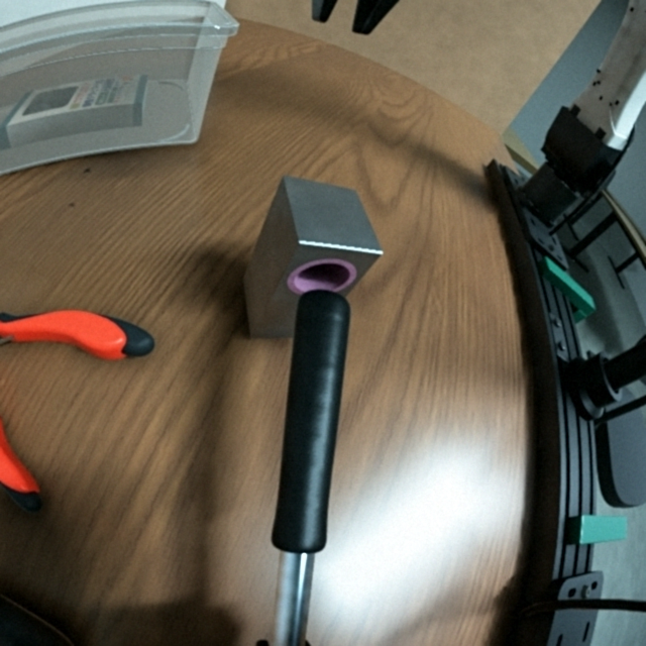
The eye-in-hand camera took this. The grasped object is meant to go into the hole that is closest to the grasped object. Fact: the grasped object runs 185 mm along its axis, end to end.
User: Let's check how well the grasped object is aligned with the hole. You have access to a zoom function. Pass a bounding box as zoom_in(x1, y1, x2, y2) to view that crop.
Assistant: zoom_in(180, 170, 510, 500)
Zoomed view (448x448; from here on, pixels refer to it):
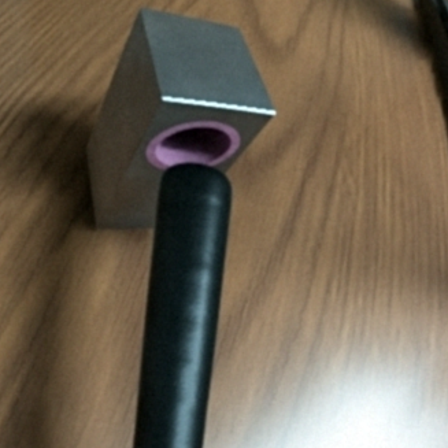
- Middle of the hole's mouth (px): (194, 148)
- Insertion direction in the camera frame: [-0.22, -0.88, 0.43]
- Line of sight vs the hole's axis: 57°
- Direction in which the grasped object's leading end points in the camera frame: [0.10, -0.89, 0.44]
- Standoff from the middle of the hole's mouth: 7.7 mm
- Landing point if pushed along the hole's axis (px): (191, 149)
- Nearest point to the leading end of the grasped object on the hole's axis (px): (200, 172)
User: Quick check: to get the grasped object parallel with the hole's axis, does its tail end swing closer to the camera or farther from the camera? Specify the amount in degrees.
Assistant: 3° farther
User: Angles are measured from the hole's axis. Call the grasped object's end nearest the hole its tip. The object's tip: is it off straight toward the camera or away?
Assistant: Away, by 3°.
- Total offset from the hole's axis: 0.8 mm
